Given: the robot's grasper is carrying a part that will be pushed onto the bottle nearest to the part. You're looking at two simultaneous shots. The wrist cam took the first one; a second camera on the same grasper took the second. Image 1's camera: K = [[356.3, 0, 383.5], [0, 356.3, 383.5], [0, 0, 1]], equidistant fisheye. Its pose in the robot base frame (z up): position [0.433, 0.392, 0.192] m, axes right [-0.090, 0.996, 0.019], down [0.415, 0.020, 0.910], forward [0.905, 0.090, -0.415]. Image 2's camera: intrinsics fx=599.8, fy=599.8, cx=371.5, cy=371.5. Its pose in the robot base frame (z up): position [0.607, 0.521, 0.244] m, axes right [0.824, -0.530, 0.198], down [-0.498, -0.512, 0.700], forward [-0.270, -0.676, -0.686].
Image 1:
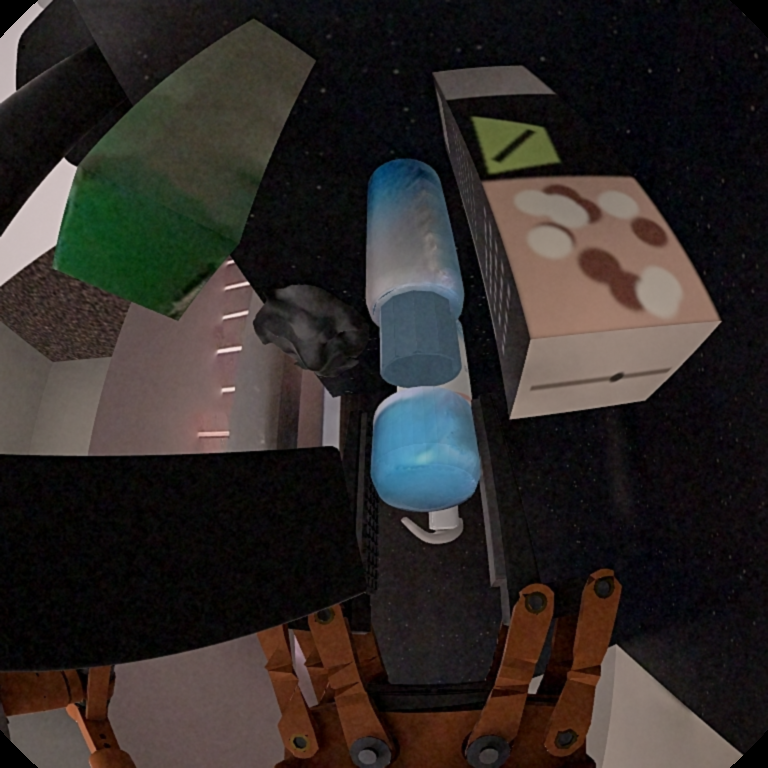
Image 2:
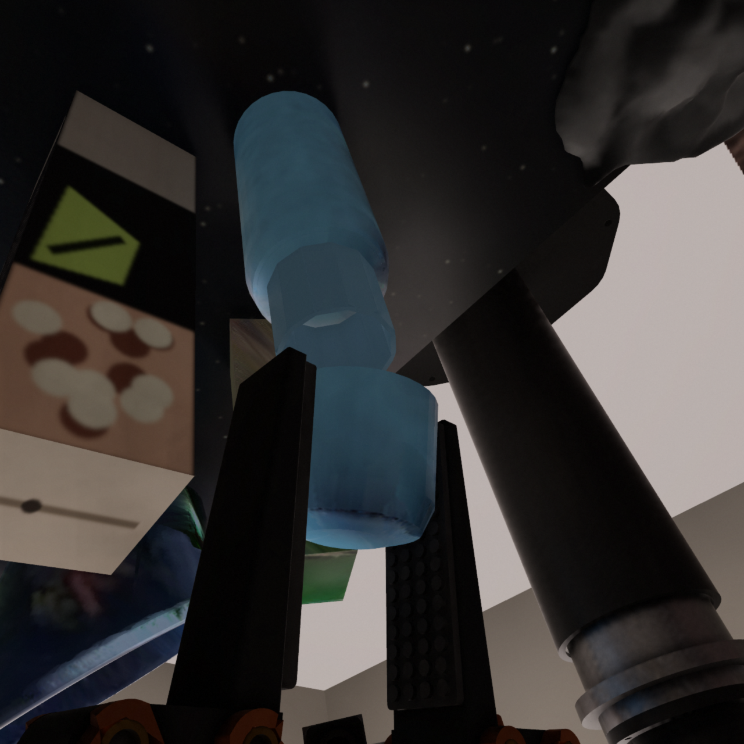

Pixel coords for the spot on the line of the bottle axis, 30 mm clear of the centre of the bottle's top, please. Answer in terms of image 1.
x=425, y=445

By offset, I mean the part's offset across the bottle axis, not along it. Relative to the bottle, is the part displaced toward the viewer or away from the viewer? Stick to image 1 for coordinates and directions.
Away from the viewer

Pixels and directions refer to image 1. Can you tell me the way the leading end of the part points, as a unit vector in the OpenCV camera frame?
[0.03, -0.69, 0.72]

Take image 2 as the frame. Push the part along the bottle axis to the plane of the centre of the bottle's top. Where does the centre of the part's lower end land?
x=344, y=349

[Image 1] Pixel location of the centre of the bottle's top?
x=420, y=372

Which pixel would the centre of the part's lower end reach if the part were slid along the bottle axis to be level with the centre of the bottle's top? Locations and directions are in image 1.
x=420, y=375

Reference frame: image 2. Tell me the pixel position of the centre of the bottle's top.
x=337, y=354

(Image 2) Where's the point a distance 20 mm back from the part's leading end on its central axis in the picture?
x=350, y=484

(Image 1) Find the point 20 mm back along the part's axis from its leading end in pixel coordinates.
x=425, y=465

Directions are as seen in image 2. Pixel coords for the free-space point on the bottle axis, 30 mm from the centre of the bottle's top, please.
x=358, y=442

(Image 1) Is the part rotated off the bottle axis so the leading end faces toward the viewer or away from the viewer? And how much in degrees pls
22° away

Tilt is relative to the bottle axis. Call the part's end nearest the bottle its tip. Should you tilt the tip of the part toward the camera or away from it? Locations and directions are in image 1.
toward

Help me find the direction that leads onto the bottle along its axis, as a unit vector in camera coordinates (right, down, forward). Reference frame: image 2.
[-0.20, -0.70, 0.69]

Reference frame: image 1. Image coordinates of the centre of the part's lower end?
x=423, y=422

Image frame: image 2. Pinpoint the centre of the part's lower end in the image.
x=358, y=405
